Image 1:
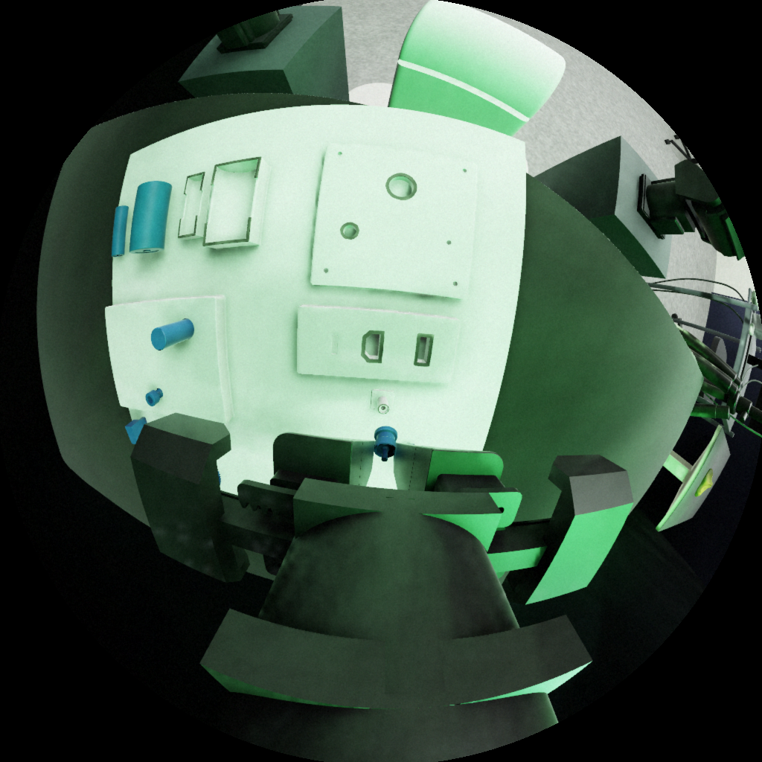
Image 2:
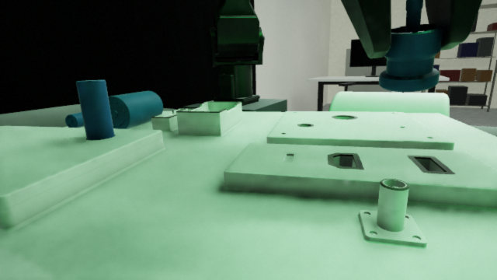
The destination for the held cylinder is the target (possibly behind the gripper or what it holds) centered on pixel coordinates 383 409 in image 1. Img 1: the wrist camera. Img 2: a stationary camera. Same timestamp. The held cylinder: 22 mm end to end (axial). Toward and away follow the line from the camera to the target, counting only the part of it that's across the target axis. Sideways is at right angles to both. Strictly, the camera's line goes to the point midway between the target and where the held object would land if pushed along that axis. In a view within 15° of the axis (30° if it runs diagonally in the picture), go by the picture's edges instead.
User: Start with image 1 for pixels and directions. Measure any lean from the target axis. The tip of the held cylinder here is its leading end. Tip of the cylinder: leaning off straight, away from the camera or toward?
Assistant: Toward
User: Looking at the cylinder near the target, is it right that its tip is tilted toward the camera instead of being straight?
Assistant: Yes
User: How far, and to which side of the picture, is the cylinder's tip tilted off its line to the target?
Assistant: 7° to the right
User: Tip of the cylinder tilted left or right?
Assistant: Right
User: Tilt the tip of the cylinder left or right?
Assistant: Left
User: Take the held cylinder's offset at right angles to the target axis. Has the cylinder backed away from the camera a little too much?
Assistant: Yes
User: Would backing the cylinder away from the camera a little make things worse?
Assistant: Yes
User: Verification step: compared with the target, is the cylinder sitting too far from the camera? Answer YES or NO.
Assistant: YES
